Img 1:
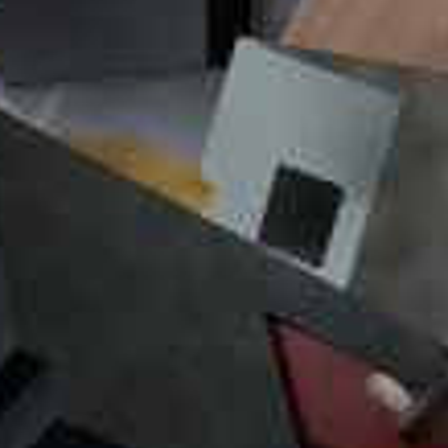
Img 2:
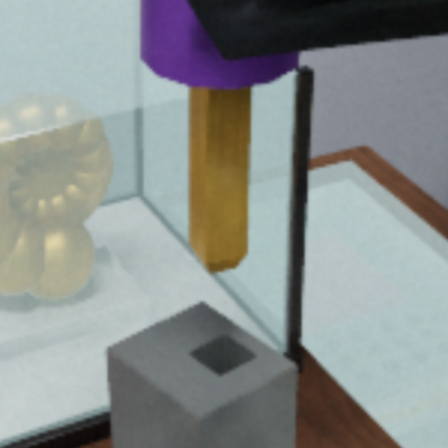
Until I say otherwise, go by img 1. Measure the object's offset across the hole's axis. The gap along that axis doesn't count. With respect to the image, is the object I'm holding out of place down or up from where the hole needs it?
up
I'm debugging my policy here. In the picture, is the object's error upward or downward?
Upward
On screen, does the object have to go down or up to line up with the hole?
Down
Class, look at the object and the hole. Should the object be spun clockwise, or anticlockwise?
anticlockwise
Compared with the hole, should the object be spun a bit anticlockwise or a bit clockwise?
anticlockwise
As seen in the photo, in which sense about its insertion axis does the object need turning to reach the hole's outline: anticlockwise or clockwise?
anticlockwise
